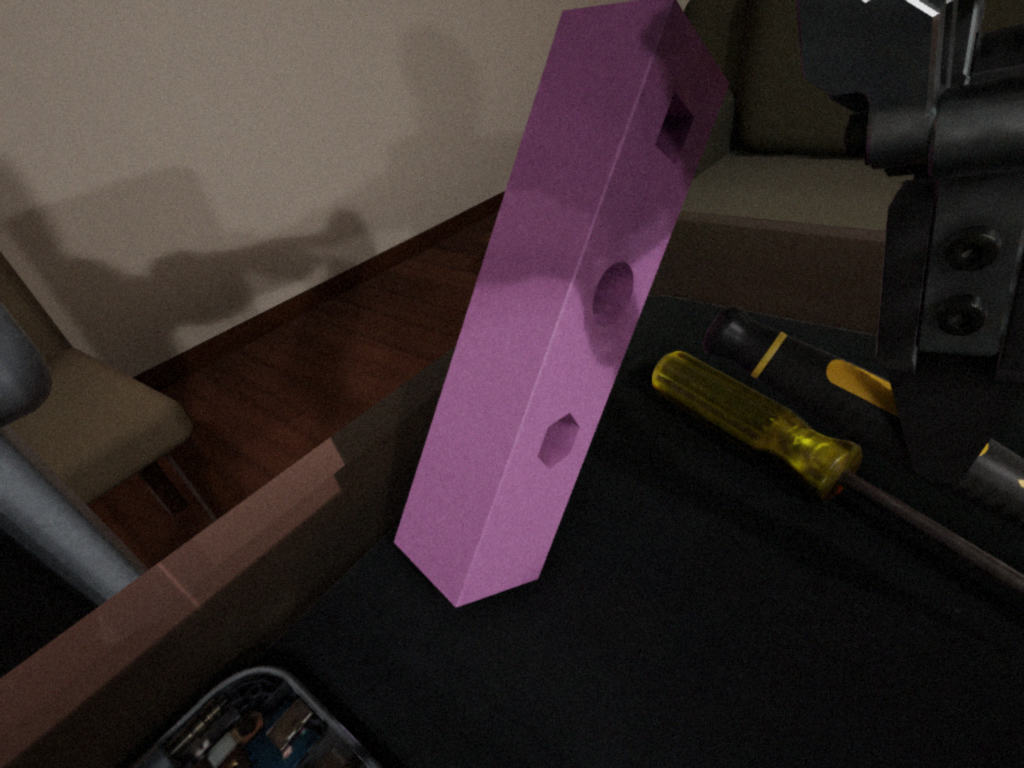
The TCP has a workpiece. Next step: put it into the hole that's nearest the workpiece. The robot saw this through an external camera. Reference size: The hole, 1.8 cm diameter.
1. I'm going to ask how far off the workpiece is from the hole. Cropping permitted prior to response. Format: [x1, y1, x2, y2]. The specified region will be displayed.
[540, 90, 1010, 560]
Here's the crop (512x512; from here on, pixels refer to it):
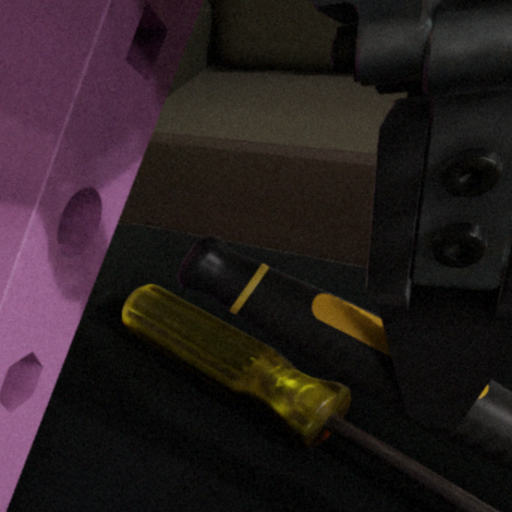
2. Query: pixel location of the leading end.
[188, 255]
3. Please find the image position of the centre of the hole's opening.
[80, 223]
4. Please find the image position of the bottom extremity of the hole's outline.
[68, 258]
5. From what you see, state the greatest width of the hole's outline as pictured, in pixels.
74 px
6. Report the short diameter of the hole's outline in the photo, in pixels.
39 px
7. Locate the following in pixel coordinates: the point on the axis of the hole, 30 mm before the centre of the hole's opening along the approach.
[193, 259]
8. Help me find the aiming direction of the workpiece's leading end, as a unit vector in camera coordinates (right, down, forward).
[-0.77, -0.54, 0.35]
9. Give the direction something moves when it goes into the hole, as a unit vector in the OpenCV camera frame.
[-0.68, -0.37, 0.63]
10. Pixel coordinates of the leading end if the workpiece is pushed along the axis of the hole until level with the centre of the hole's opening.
[88, 224]
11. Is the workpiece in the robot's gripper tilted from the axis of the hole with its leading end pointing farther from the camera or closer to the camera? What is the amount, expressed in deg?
Closer, 16°
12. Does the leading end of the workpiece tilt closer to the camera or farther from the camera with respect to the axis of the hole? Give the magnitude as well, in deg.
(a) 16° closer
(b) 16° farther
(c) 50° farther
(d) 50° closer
a
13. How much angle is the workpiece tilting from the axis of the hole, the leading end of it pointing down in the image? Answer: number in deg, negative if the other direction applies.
-12
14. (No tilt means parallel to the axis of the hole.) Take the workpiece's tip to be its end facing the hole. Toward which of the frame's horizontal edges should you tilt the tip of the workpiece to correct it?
Toward the bottom edge
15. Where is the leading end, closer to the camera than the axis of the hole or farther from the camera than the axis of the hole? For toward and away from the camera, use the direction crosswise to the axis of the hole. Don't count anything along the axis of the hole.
Farther
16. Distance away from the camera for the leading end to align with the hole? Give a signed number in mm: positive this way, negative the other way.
-4
